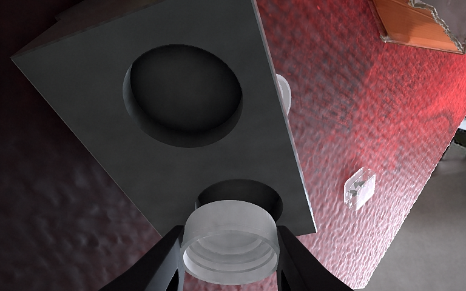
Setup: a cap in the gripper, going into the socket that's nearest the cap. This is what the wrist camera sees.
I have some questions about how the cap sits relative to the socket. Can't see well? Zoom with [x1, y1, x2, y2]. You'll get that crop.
[160, 121, 330, 291]
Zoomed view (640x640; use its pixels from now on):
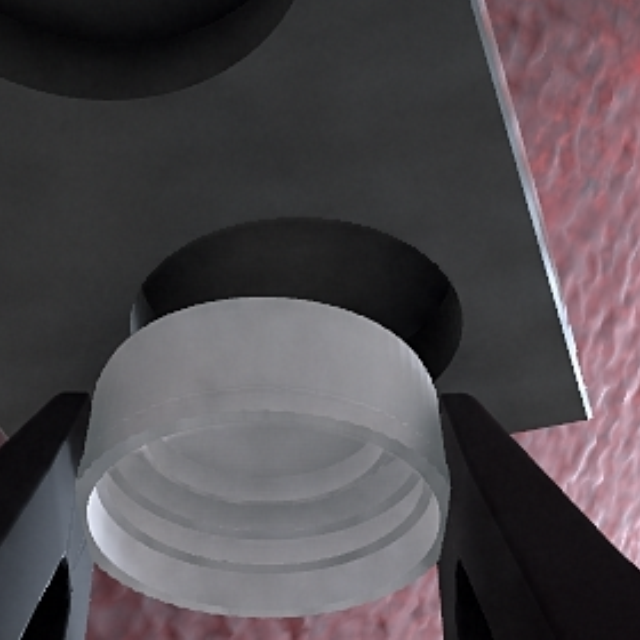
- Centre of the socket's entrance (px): (296, 333)
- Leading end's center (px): (265, 397)
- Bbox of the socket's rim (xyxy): [130, 217, 462, 428]
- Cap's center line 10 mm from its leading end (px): (264, 488)
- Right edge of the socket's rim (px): (462, 332)
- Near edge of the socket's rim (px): (297, 217)
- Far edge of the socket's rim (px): (295, 429)
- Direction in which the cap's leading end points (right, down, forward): [0.01, -0.64, 0.77]
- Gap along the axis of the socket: 8.2 mm
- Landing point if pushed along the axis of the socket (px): (266, 331)
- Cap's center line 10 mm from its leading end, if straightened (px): (265, 489)
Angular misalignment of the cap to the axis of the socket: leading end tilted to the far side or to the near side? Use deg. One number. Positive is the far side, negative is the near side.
0
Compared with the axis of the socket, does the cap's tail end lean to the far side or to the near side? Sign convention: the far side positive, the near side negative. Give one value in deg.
0
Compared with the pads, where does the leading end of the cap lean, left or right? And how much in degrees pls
0°
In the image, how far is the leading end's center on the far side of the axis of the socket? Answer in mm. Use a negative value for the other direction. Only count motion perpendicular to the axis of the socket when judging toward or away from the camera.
-0.3
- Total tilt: 1°
